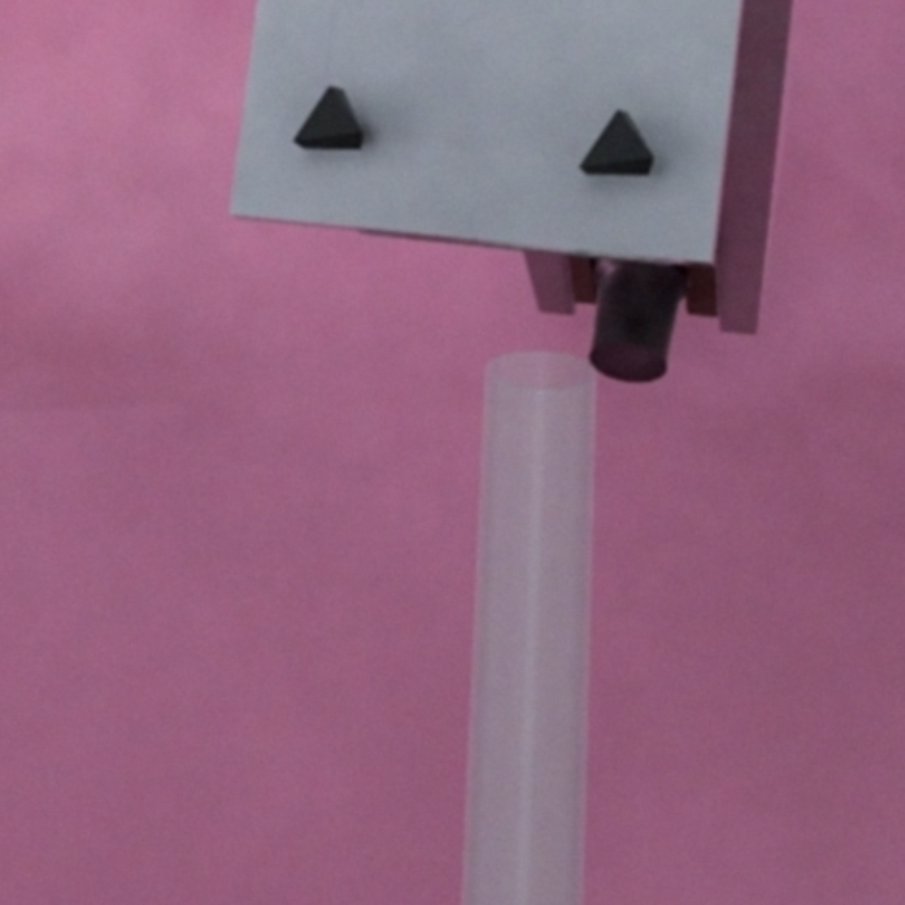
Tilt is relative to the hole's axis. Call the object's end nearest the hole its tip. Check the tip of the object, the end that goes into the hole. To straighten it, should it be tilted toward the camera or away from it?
Away from it
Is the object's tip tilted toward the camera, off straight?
Yes.
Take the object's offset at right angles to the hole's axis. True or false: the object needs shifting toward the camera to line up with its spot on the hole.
True
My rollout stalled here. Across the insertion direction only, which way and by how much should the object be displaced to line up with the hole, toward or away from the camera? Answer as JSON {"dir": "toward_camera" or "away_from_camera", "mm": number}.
{"dir": "toward_camera", "mm": 6}
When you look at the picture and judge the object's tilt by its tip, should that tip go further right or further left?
The tip should go further right.
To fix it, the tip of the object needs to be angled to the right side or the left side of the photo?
It needs to be angled to the right side.
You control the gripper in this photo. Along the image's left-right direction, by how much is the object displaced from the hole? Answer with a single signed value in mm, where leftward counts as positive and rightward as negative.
-8 mm
